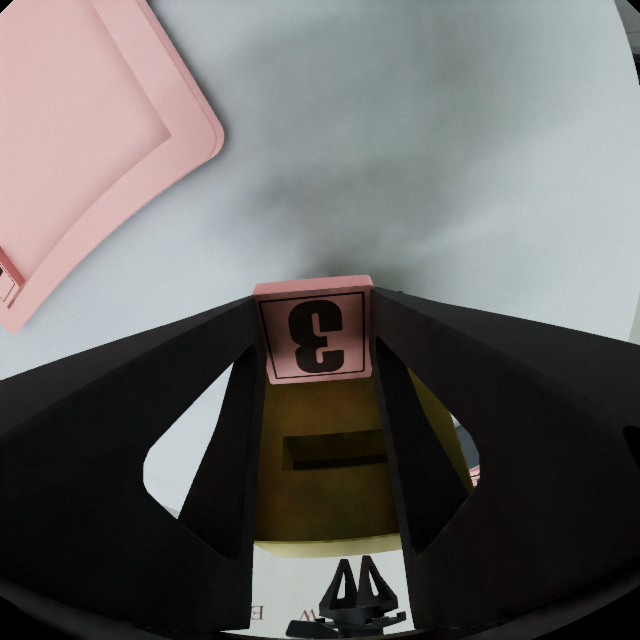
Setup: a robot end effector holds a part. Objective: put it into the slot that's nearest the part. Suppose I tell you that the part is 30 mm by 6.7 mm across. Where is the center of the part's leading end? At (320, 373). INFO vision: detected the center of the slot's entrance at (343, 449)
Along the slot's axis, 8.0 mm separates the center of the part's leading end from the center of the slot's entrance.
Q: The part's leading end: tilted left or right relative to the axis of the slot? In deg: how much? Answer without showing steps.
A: 2° left
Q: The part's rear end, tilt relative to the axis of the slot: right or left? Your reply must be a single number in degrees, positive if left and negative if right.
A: -2
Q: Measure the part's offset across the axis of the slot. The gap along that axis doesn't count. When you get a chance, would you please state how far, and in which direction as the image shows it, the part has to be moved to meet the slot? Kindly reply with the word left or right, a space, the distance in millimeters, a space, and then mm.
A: right 4 mm
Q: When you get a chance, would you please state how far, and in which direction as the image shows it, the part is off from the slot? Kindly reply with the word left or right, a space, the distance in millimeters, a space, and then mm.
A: left 4 mm
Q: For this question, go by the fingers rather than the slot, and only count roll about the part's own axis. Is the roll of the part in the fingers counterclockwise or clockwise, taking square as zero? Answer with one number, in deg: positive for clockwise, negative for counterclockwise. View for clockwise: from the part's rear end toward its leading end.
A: -1
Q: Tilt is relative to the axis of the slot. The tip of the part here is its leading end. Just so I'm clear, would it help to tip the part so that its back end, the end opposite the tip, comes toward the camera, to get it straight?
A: Yes
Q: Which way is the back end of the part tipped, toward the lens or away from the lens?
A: Away from the lens
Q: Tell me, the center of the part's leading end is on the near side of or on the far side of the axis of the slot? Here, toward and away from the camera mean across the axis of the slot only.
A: far side
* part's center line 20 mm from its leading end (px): (315, 318)
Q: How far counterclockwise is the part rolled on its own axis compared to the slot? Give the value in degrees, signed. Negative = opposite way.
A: 1
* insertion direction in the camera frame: [0.09, 0.77, 0.63]
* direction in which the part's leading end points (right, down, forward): [0.07, 0.84, 0.54]
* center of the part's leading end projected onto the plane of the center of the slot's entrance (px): (322, 389)
